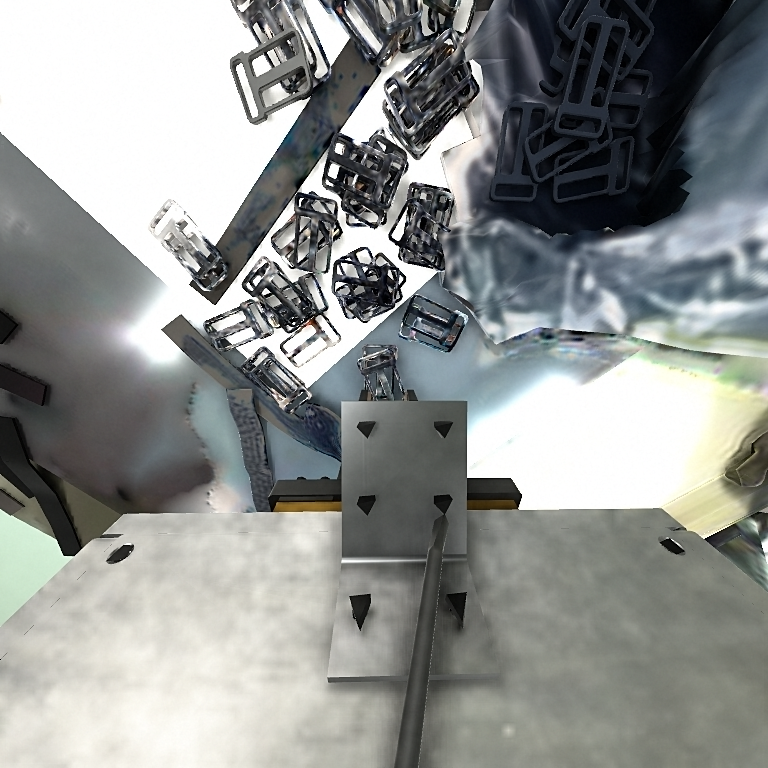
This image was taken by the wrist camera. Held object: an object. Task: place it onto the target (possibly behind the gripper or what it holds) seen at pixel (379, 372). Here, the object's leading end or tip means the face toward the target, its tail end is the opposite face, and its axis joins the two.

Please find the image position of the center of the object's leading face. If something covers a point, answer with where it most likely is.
(384, 381)
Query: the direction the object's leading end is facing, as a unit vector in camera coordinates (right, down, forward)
[-0.02, -0.36, 0.93]
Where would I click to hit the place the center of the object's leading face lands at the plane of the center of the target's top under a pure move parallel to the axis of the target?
(383, 375)
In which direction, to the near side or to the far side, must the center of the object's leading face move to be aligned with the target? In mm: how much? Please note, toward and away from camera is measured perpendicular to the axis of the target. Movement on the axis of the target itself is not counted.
Near side, 2 mm
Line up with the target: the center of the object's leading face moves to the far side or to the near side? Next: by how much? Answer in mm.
Near side, 2 mm
